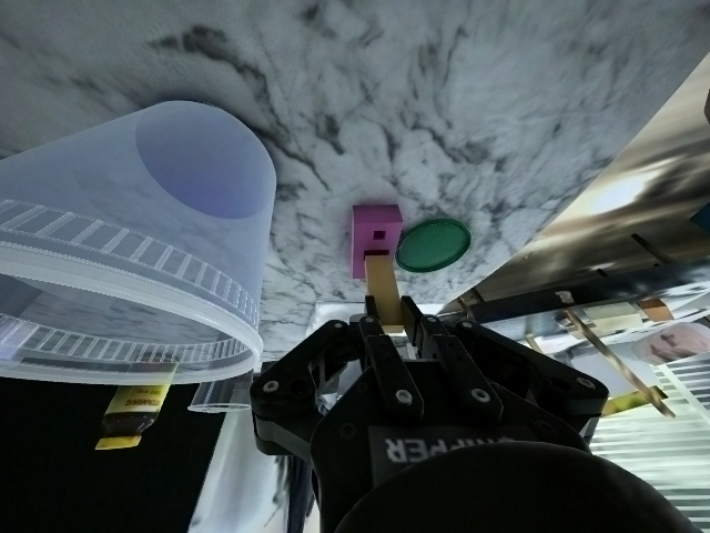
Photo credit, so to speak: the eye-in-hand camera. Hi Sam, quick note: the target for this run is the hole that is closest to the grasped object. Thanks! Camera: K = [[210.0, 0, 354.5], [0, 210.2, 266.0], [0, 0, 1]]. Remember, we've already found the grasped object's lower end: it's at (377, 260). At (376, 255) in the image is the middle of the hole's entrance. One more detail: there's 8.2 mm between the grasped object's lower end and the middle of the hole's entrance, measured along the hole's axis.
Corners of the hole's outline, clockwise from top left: (364, 250), (389, 249), (387, 259), (363, 260)
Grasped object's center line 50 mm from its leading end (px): (383, 302)
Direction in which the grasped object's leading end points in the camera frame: [-0.04, -0.75, 0.66]
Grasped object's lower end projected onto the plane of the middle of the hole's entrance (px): (376, 254)
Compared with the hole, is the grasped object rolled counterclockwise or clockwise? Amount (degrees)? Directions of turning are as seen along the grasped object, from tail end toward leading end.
Counterclockwise, 1°
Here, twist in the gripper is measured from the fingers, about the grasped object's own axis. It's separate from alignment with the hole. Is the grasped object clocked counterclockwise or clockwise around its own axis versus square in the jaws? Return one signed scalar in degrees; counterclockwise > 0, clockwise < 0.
1
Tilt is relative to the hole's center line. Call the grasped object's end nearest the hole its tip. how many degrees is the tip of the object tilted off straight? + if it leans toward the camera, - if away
-3°
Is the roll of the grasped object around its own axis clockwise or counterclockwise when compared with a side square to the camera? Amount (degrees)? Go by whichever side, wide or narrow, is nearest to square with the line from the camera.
Clockwise, 11°
